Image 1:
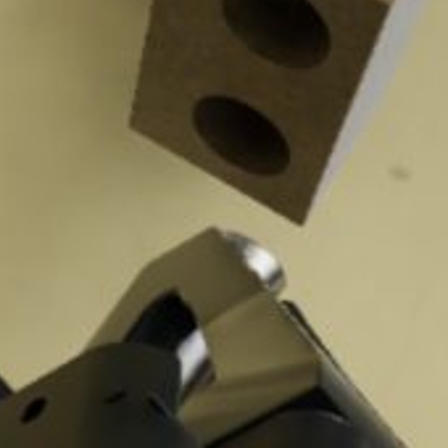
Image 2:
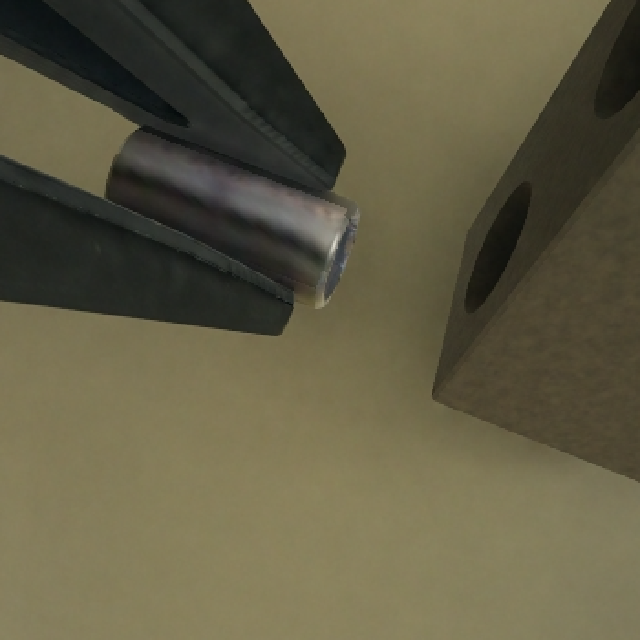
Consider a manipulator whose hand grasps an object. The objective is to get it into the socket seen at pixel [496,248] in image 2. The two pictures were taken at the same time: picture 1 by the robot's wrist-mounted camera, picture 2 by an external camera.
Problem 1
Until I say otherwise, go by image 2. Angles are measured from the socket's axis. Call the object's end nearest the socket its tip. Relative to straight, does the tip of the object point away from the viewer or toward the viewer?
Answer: toward

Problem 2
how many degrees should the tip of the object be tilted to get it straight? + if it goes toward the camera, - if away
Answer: -9°

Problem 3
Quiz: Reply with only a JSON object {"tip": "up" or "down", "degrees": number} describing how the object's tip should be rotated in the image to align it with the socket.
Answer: {"tip": "down", "degrees": 2}

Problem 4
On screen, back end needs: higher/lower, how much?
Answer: Higher, 2°

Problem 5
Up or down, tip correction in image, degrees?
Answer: Down 2°

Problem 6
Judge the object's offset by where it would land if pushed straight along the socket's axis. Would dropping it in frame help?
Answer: No

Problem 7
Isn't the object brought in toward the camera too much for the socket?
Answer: Yes

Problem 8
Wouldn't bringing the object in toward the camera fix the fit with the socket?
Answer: No
